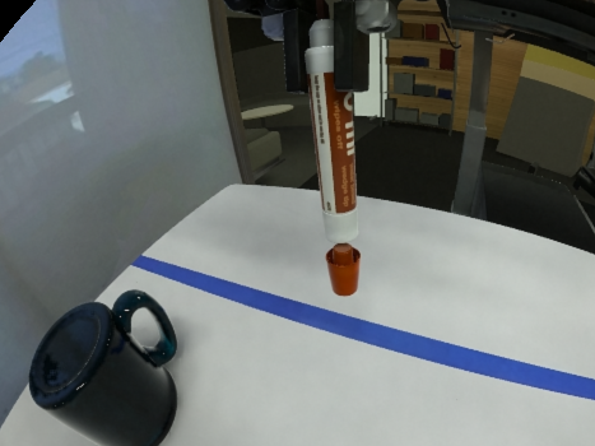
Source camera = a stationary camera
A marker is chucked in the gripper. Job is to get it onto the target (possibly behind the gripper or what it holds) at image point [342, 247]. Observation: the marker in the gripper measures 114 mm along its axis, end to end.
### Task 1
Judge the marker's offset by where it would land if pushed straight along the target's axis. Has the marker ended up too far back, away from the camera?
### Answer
Yes
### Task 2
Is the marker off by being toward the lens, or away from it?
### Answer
Away from the lens, 8.5 mm.
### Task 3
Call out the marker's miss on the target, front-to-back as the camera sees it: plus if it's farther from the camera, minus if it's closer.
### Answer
+8.5 mm
